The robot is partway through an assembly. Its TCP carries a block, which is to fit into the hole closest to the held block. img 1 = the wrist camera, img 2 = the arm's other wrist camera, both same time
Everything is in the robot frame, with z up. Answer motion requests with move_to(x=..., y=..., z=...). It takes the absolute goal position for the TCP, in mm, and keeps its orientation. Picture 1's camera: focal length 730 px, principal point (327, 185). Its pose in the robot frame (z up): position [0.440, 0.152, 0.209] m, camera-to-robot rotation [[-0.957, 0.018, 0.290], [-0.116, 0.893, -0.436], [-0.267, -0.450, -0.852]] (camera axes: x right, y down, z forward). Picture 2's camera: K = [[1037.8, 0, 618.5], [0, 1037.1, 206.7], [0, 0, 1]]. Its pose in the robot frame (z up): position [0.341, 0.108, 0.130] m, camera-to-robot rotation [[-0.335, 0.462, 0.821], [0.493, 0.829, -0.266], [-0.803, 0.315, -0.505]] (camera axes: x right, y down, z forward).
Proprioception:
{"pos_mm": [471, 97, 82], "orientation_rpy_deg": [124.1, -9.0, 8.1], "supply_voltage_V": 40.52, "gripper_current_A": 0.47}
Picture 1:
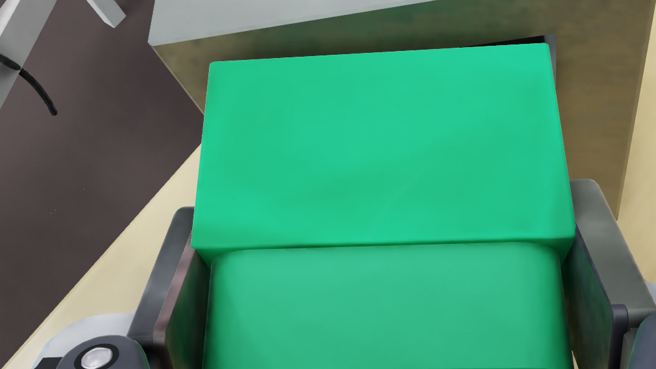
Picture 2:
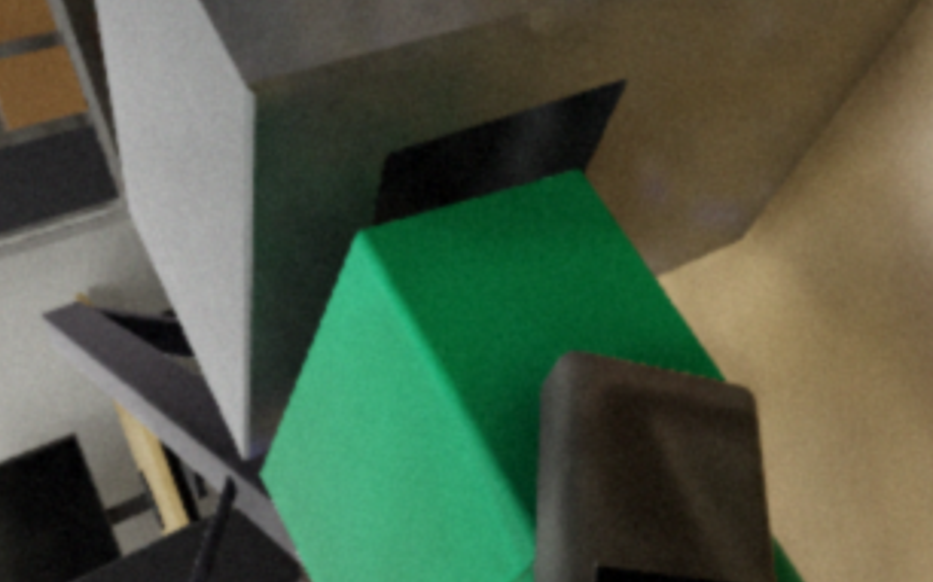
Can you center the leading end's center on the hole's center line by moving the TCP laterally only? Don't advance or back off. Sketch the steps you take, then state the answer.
Now at [471, 97, 82]
Move by [-3, 0, -12]
x: 471 - 3 = 468
y: 97 + 0 = 97
z: 82 - 12 = 70
Answer: move_to(x=468, y=97, z=70)

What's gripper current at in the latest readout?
0.47 A
